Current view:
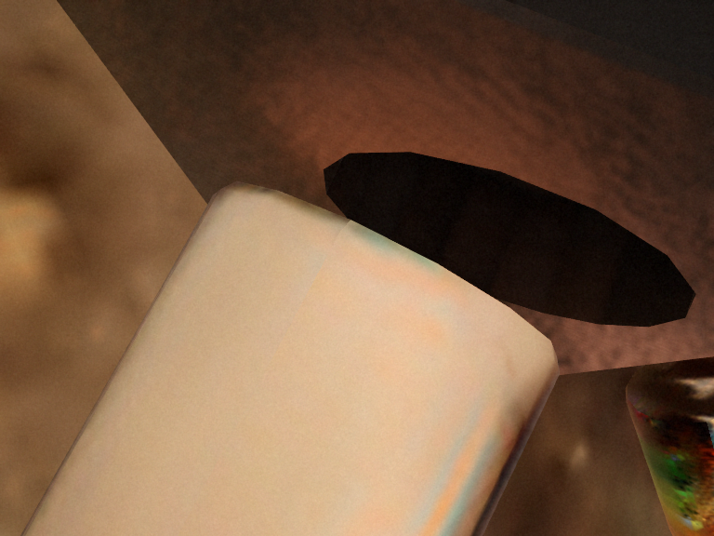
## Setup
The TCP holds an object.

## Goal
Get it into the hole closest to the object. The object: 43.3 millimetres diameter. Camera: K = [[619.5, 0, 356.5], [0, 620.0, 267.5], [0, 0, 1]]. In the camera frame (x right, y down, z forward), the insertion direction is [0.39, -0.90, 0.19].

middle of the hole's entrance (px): (491, 251)
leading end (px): (386, 275)
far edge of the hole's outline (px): (466, 287)
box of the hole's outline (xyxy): [324, 152, 692, 326]
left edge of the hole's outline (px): (321, 184)
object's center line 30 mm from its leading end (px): (264, 511)
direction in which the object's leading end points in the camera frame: [0.46, -0.88, 0.13]
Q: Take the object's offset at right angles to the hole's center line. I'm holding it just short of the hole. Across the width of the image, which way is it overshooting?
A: To the left.
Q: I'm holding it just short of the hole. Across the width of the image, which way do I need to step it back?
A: To the right.
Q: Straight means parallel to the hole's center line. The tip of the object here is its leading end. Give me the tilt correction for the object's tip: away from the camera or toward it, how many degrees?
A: Away from the camera, 3°
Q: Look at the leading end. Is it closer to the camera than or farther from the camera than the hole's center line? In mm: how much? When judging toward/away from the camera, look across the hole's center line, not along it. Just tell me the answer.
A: closer, 9.1 mm
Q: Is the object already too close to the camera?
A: Yes
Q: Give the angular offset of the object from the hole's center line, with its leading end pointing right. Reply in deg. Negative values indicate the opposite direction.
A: +4
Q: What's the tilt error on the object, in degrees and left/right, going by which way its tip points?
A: 4° right
